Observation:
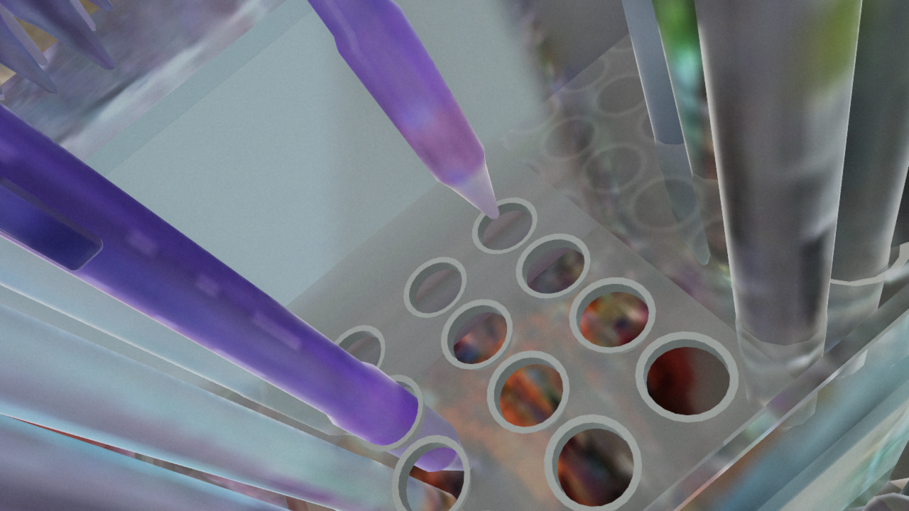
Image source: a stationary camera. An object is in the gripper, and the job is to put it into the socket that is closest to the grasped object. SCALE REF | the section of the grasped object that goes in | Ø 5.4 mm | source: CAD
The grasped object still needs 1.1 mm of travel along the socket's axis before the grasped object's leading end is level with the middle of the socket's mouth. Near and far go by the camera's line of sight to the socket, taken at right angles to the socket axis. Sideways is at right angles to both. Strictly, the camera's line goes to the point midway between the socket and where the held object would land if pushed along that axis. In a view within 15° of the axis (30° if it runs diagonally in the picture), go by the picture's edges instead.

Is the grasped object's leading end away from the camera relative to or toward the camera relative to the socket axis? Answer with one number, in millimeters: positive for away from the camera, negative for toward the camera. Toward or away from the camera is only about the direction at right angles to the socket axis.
1
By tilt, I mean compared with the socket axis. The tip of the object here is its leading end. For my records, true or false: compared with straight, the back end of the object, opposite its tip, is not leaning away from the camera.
False
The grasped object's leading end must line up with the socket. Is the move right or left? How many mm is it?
right, 1 mm
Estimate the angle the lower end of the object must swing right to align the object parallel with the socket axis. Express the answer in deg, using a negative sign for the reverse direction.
-2
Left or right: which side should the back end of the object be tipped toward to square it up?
Right
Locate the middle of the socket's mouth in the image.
[504, 225]
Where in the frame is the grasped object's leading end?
[497, 218]
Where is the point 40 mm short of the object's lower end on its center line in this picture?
[383, 51]
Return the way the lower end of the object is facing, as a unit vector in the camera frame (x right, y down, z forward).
[0.48, 0.60, 0.64]
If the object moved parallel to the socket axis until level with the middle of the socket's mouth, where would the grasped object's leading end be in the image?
[499, 221]
